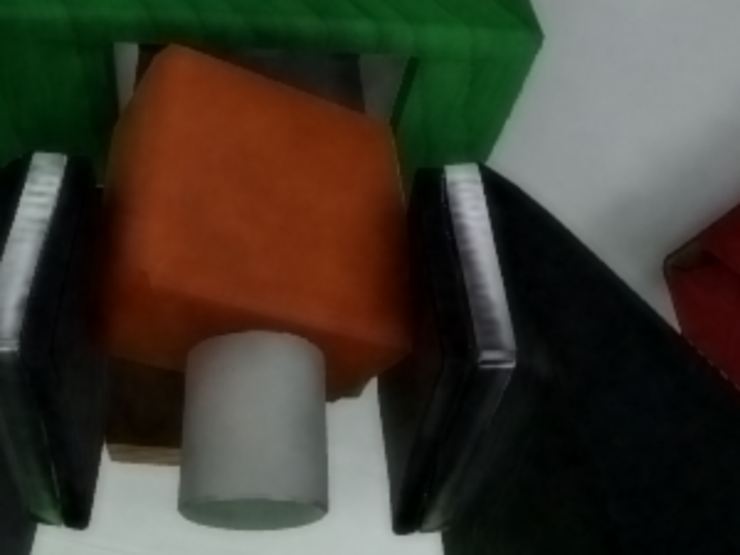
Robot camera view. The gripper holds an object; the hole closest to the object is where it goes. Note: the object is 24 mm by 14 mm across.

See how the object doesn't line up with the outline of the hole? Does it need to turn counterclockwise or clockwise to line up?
counterclockwise
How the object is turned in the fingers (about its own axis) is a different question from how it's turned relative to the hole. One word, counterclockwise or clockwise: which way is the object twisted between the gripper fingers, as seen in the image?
clockwise
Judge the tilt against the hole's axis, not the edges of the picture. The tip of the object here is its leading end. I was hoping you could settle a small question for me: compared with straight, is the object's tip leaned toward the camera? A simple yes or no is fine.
No
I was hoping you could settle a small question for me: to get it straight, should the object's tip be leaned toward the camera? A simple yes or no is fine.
Yes
